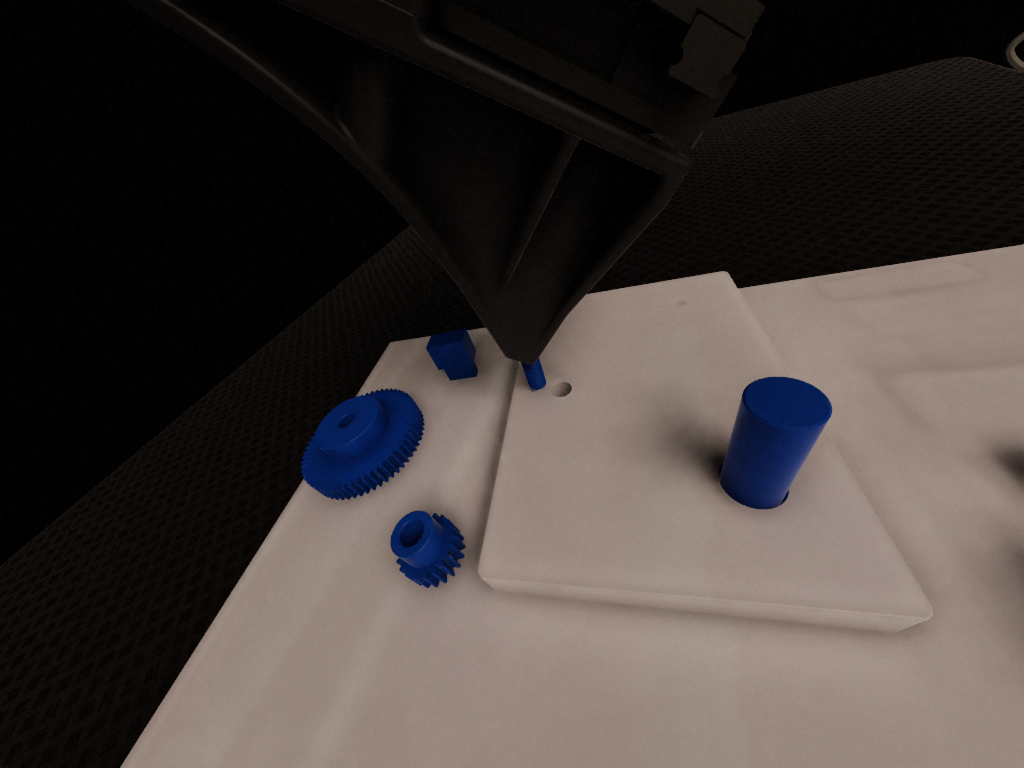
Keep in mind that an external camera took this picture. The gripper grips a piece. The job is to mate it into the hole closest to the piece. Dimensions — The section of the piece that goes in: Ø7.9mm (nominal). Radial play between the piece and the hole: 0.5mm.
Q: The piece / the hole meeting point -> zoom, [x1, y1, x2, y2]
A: [490, 340, 600, 450]
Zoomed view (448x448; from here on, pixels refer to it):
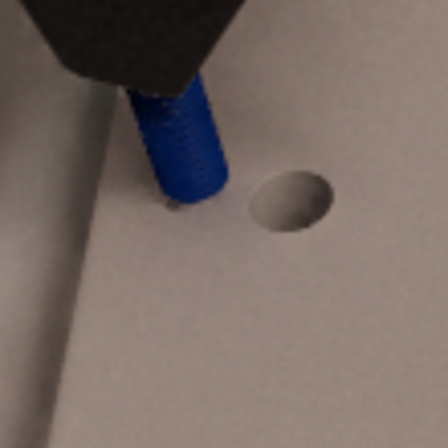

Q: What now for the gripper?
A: Move the piece 9.4 mm to the right and 5.6 mm toward the viewer. Then push it straight in.

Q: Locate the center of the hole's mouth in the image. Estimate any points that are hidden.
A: (290,199)

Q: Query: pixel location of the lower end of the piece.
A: (194,179)

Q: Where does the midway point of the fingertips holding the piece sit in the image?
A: (115,37)

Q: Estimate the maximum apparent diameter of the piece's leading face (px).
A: 72

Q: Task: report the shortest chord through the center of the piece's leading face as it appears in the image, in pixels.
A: 49

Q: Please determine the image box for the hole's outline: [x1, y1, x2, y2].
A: [249, 170, 331, 230]

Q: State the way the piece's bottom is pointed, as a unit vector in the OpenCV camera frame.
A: [0.27, 0.69, 0.67]

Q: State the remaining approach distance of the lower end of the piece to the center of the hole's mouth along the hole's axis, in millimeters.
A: 1.6 mm

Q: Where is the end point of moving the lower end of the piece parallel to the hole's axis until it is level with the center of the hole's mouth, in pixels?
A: (197,189)
